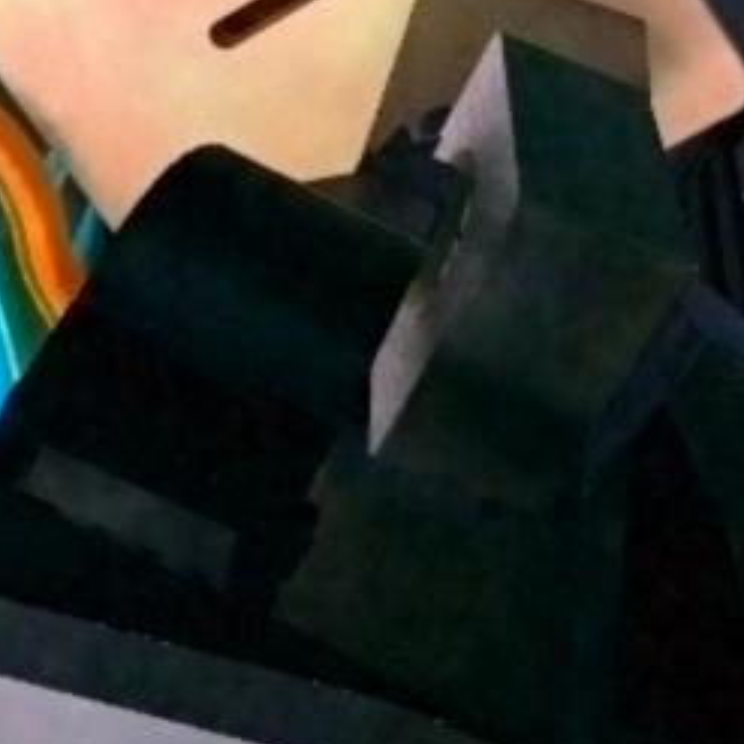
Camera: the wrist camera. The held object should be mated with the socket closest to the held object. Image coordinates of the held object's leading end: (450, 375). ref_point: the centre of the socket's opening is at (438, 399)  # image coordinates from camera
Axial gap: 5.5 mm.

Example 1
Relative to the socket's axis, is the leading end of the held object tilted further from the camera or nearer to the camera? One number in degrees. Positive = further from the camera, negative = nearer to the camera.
1
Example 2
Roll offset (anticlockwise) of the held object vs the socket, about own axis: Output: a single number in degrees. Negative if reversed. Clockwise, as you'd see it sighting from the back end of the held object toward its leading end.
9
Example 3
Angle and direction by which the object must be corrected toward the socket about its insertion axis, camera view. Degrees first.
9° clockwise
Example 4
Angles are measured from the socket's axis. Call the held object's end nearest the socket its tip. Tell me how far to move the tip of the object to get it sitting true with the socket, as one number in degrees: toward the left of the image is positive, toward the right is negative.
-8°
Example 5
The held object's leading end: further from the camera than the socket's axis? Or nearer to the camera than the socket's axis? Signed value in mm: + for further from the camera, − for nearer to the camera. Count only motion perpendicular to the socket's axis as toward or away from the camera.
-2.2
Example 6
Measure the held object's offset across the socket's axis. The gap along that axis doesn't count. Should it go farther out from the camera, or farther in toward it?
Farther out from the camera, 2.2 mm.
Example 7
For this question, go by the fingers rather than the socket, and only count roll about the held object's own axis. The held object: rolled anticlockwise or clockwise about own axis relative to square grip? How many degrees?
Anticlockwise, 10°
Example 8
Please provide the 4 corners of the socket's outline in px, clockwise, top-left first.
(374, 282), (534, 336), (516, 543), (319, 477)
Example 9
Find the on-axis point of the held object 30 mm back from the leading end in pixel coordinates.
(562, 184)
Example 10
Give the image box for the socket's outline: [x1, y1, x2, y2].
[319, 282, 534, 543]
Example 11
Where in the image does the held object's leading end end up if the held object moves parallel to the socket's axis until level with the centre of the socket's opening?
(437, 411)
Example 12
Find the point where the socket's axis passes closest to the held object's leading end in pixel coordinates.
(451, 364)
